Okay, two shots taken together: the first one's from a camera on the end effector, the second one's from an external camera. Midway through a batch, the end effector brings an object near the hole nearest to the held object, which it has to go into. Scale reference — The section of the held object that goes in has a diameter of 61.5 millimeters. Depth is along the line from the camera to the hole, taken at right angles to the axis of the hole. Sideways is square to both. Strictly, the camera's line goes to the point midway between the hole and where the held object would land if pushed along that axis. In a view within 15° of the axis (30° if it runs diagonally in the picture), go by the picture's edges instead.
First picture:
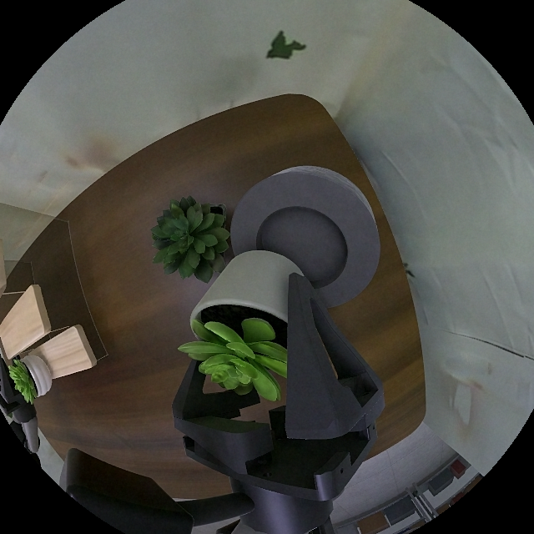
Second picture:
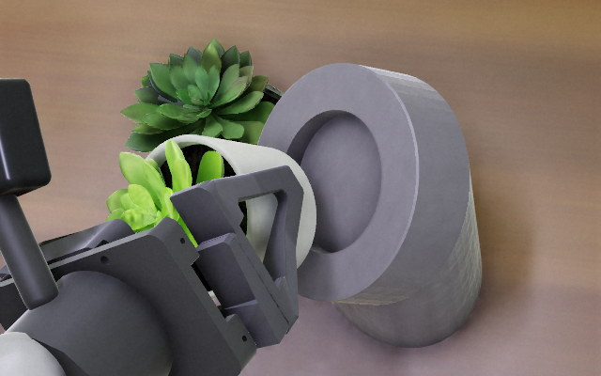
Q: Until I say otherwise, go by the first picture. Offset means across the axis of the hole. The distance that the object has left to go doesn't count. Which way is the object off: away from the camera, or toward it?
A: away
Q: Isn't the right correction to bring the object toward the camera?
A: Yes
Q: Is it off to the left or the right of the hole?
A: left
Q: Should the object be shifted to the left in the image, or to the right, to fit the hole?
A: It should be shifted to the right.
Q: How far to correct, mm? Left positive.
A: -10.5 mm
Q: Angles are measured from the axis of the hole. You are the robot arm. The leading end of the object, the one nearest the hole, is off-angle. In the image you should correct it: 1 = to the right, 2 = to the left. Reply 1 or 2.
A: 1
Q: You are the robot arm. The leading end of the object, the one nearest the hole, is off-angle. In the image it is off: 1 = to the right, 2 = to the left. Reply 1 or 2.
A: 2
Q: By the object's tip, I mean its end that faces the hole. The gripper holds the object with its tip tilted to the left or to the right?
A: The tip is tilted to the left.
